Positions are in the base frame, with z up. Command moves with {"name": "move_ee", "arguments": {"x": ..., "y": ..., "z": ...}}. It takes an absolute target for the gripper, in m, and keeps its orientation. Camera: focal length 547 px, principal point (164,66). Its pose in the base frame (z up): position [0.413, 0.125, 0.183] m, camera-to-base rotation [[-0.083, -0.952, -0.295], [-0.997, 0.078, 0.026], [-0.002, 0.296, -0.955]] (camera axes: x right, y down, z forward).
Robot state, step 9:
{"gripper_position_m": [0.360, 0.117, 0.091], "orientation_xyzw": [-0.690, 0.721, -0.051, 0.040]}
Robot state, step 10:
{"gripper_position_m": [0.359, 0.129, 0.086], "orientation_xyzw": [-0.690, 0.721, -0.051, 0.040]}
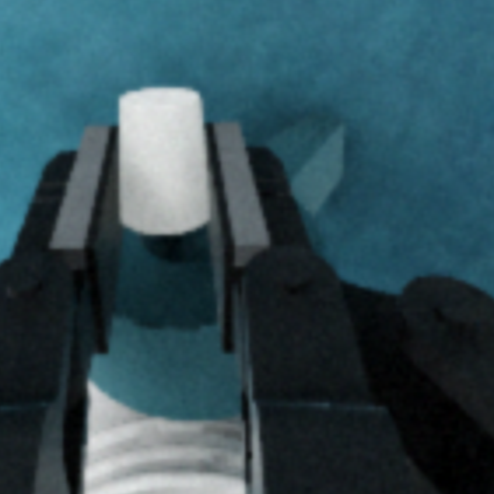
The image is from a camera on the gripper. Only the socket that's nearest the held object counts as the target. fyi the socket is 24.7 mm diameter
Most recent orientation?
[-0.690, 0.721, -0.051, 0.040]
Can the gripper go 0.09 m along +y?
{"name": "move_ee", "arguments": {"x": 0.359, "y": 0.219, "z": 0.086}}
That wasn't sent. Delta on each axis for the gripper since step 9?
[-0.001, 0.012, -0.005]
